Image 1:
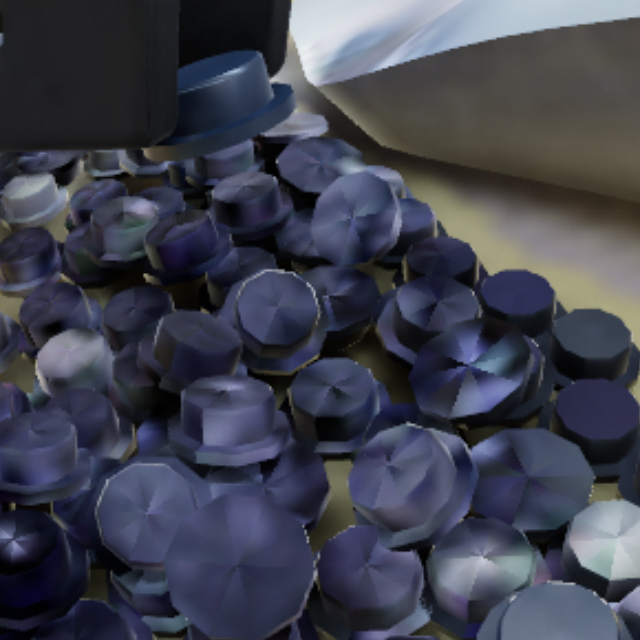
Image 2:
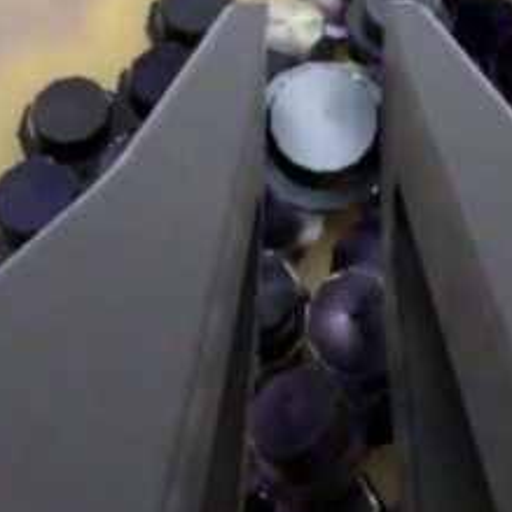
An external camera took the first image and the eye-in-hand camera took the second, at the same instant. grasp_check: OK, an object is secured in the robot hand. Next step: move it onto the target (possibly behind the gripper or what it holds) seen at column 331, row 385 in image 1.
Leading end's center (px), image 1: (220, 126)
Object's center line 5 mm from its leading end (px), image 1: (202, 69)
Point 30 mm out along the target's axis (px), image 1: (297, 135)
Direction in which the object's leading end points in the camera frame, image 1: [0.16, 0.81, 0.56]
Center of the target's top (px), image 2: (252, 287)
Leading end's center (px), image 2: (321, 139)
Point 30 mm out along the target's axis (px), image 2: (258, 122)
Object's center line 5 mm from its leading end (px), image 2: (323, 117)
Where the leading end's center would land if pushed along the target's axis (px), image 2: (304, 319)
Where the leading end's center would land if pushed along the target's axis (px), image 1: (276, 406)

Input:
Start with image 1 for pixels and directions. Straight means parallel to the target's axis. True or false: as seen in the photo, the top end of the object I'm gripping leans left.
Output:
True

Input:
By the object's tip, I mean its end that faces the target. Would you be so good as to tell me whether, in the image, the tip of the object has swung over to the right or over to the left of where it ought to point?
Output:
It has swung 8.4° over to the right.

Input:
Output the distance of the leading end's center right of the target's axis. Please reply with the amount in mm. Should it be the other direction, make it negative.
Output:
-6.3

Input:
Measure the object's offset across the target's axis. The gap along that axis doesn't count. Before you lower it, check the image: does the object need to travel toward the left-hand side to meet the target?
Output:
No

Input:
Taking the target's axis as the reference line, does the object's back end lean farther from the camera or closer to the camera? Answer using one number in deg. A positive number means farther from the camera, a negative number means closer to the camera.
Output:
9.6

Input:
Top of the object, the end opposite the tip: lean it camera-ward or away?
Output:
Camera-ward

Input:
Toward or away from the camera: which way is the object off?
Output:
Toward the camera

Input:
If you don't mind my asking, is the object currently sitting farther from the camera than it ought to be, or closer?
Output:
closer
